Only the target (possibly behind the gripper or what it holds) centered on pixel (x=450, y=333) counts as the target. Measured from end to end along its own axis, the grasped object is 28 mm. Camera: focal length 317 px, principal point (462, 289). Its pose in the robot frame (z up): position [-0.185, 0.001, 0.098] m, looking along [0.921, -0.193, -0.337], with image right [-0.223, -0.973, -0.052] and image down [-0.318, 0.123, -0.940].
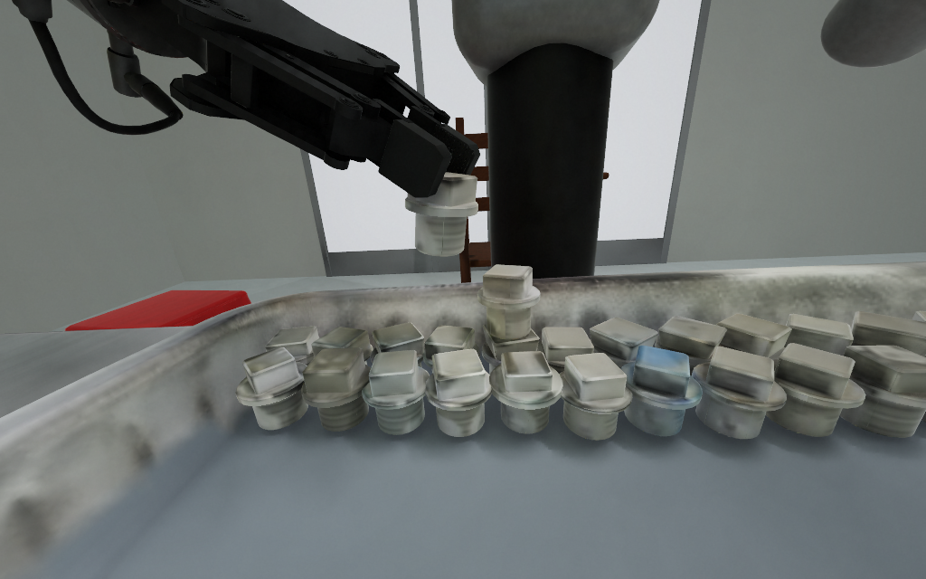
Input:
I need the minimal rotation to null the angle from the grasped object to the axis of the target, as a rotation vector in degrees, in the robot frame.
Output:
[-6, 7, 0]

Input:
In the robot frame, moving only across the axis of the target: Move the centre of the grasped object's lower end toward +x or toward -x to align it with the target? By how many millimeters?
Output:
4.1 mm +x

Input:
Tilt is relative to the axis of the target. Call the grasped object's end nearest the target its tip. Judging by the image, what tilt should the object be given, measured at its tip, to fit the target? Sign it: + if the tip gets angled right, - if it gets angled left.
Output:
7°

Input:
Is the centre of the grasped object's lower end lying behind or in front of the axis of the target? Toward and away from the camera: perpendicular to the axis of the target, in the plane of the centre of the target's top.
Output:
In front

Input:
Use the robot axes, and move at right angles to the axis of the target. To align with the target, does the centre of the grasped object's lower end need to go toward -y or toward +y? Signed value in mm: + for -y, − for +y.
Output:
+2.4

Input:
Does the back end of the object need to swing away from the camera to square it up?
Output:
Yes

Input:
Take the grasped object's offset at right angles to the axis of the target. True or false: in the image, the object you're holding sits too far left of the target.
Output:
True

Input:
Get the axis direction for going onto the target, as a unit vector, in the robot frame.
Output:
[0.00, 0.00, -1.00]
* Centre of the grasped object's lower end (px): (439, 249)
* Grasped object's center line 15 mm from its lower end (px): (441, 211)
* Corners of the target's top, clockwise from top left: (438, 323), (474, 326), (463, 345), (423, 341)
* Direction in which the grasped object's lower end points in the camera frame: [-0.08, 0.90, 0.42]

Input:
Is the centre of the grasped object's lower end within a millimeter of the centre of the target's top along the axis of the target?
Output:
No
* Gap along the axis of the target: 40.4 mm
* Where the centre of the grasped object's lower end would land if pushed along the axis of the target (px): (446, 338)
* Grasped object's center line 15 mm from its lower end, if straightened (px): (436, 210)
